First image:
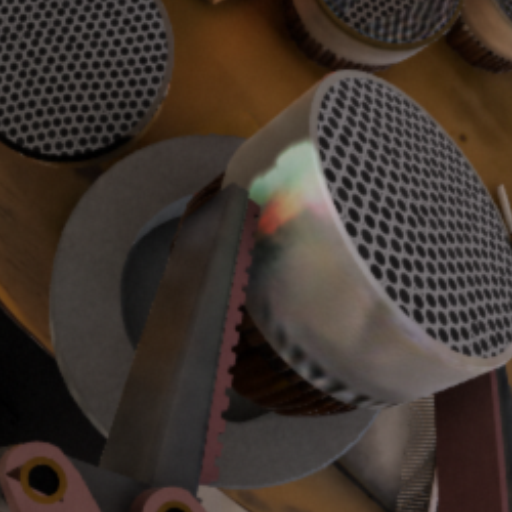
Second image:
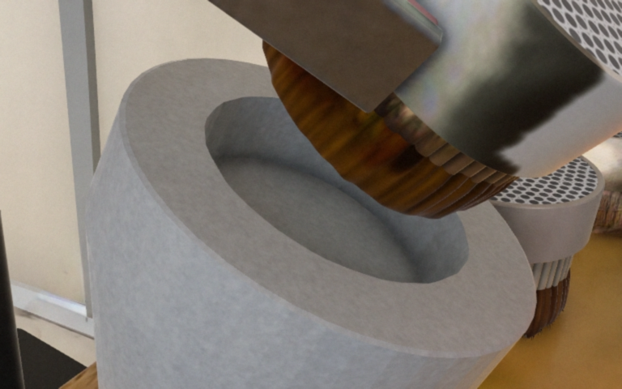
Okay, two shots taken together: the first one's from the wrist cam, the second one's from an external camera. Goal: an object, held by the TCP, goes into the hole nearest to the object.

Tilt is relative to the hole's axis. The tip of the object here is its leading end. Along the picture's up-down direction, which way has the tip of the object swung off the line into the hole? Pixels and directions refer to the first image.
Downward
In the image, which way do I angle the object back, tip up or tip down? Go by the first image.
Tip up
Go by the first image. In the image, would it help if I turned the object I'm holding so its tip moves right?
Yes
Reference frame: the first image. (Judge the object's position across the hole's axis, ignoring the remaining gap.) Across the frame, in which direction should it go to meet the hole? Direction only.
left
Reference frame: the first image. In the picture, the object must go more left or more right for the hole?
More left
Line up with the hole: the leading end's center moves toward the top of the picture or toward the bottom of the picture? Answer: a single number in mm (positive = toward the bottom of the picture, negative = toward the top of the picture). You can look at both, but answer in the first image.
-4.0
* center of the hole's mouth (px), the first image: (242, 301)
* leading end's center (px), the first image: (278, 295)
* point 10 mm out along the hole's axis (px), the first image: (252, 294)
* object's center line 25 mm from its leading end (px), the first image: (339, 261)
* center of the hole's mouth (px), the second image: (342, 179)
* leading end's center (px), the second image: (378, 92)
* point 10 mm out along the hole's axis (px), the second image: (358, 151)
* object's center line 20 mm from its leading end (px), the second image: (434, 45)
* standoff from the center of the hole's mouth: 28.4 mm
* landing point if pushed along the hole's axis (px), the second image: (329, 177)
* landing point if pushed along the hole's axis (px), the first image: (246, 313)
